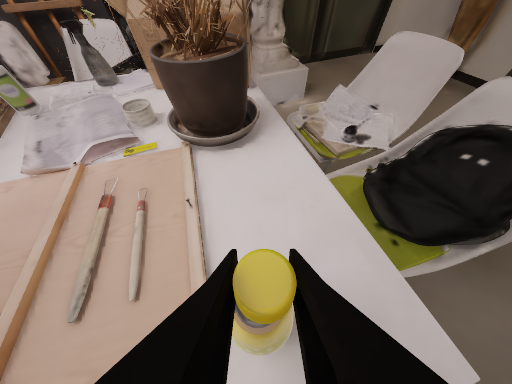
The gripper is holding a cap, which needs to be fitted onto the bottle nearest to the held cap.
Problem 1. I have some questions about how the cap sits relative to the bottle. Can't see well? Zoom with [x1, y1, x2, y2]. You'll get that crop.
[220, 230, 330, 340]
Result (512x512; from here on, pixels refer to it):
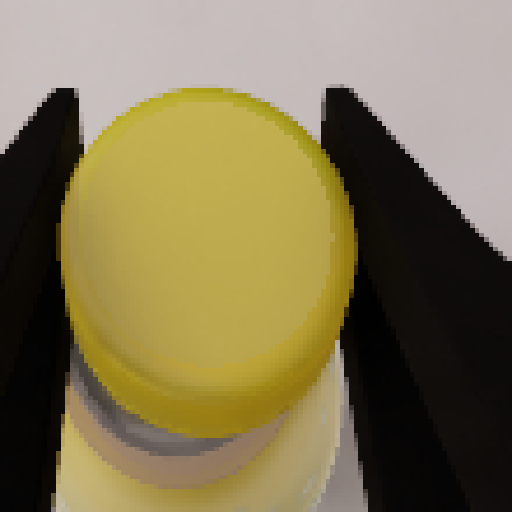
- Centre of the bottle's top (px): x=175, y=310
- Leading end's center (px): x=204, y=272
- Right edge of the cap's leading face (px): x=341, y=272
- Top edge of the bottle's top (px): x=174, y=192
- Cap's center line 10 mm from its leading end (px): x=205, y=245
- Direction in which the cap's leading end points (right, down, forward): [0.02, 0.67, 0.74]
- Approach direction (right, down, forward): [0.02, 0.61, 0.79]
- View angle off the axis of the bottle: 8 degrees

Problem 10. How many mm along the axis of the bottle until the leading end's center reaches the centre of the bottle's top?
Hard to tell from nearly end-on: roughly 0 to 11 mm. A side view would help.
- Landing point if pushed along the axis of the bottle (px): x=204, y=278

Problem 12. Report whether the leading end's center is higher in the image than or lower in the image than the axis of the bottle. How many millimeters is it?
3.4 mm higher

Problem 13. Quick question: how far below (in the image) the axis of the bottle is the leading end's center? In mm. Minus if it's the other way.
-3.4

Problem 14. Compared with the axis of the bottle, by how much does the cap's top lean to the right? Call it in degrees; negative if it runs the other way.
0

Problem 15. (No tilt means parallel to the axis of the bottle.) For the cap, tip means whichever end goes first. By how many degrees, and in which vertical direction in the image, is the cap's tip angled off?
5° down
